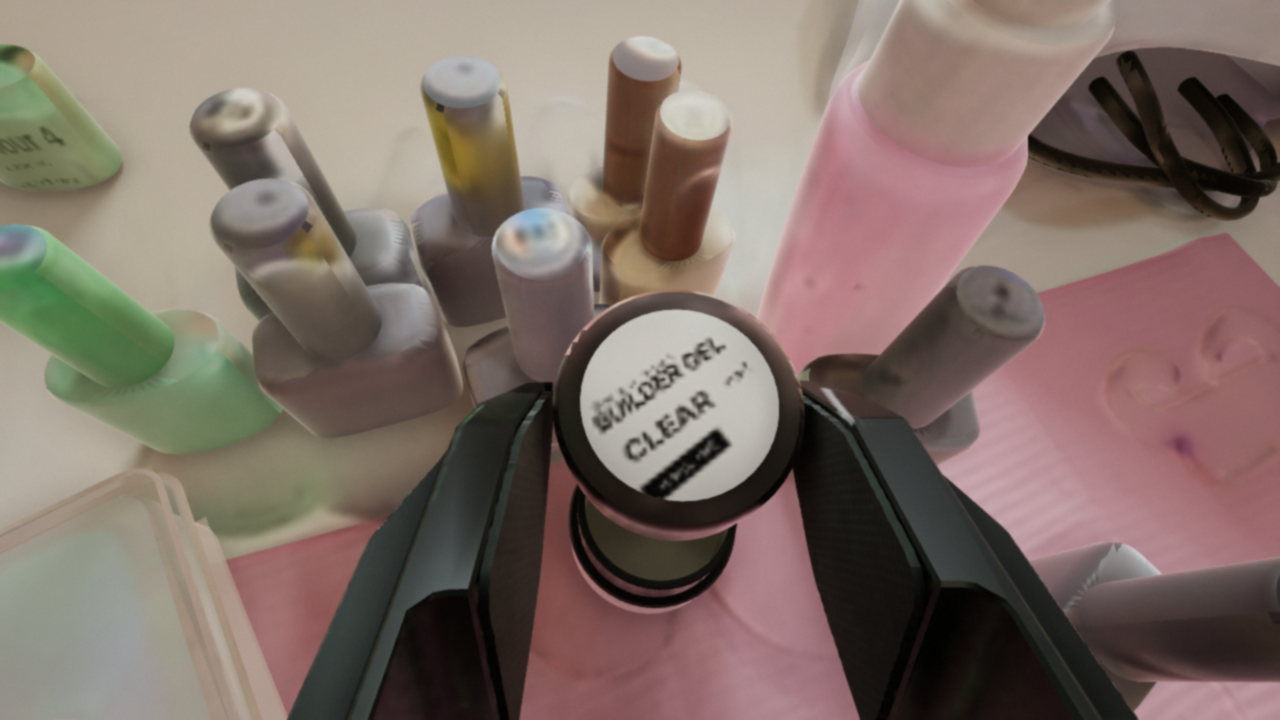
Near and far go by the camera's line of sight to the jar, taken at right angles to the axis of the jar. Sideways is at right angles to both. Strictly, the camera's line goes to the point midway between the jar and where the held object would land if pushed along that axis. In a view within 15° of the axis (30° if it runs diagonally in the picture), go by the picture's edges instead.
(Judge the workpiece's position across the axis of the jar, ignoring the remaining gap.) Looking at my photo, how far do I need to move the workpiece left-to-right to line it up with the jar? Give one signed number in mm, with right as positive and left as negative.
+2.8 mm
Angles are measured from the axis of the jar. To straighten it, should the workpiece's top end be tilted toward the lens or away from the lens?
Away from the lens, 7.3 degrees.
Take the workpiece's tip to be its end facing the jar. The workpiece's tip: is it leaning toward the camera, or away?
away
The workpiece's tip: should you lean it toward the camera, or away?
toward
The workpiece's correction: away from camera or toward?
Toward the camera.
